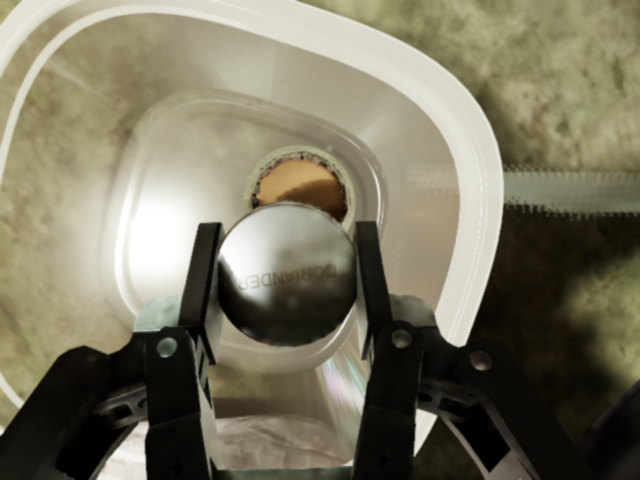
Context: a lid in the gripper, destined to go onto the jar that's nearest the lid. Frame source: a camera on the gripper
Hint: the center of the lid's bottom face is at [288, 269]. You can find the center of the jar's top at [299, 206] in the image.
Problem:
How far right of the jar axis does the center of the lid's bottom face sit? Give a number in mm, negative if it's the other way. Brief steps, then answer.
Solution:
Leading end at [288, 269], jar at [299, 206]
Gap along the axis ≈ 8.2 mm
Pushed straight on, it lands at [289, 263]
Its miss has a component of 10.3 px left
Scale that way ≈ 2.95 px/mm
Offset = 10.3 / 2.95 = 3.5 mm
Answer: -3.5
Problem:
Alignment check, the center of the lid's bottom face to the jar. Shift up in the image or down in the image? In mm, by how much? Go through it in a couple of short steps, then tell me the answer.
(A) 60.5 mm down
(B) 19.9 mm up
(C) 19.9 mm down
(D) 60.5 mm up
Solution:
Leading end at [288, 269], jar at [299, 206]
Gap along the axis ≈ 8.2 mm
Pushed straight on, it lands at [289, 263]
Its miss has a component of 57.9 px down in the image
Scale that way ≈ 2.91 px/mm
Offset = 57.9 / 2.91 = 19.9 mm
Answer: B
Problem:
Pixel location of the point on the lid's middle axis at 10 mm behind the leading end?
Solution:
[287, 274]
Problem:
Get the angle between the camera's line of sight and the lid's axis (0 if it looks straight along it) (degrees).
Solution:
9°
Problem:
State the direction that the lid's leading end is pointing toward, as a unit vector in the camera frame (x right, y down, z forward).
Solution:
[-0.03, -0.09, 1.00]
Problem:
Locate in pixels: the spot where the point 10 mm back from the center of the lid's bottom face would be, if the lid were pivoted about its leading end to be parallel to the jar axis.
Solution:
[287, 276]
